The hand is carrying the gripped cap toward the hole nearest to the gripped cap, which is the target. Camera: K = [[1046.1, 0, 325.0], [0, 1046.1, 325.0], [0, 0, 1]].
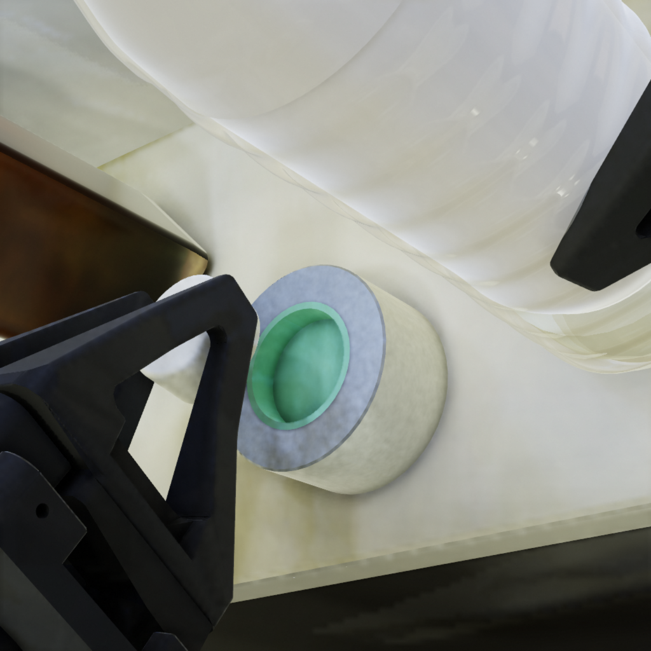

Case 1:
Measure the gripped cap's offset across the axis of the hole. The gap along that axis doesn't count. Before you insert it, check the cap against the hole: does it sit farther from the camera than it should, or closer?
Farther

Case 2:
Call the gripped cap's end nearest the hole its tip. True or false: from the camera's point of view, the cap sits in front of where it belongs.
False

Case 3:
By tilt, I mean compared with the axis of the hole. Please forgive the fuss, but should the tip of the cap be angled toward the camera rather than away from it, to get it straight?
No

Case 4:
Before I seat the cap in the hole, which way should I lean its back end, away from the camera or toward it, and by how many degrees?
Toward the camera, by 5 degrees.

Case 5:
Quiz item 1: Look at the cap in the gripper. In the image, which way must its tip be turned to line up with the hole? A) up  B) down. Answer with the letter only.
A

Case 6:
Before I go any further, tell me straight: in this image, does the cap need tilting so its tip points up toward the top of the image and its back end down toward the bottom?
Yes
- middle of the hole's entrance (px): (296, 364)
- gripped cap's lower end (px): (215, 351)
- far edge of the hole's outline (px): (258, 348)
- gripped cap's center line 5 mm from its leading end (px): (202, 342)
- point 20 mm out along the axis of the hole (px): (247, 342)
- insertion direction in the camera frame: [0.62, 0.32, 0.72]
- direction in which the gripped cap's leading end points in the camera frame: [0.60, 0.49, 0.63]
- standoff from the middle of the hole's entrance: 0.0254 m
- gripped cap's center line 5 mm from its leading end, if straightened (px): (201, 345)
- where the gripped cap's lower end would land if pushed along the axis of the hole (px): (279, 379)
